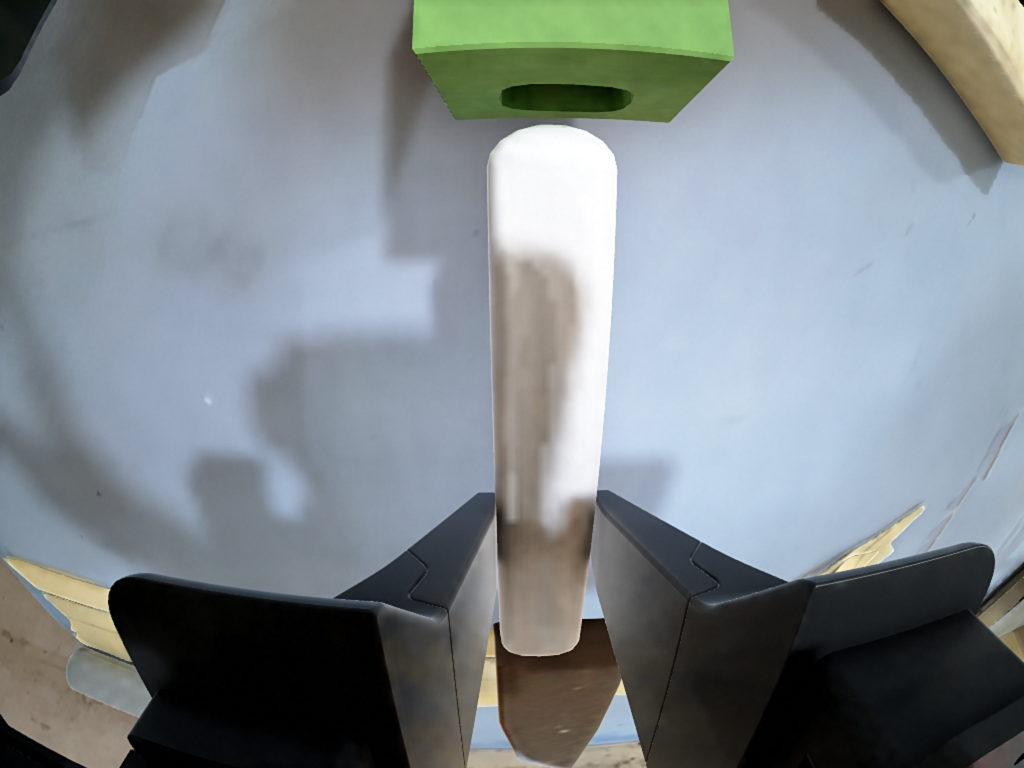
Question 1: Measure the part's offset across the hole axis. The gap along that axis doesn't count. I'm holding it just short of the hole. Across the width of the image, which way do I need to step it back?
To the right.
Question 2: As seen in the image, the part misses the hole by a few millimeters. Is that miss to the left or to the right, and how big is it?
To the left, 2.3 mm
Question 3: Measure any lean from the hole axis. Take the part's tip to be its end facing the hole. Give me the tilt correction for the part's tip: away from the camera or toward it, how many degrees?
Away from the camera, 11°
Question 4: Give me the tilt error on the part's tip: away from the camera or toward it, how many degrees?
Toward the camera, 11°
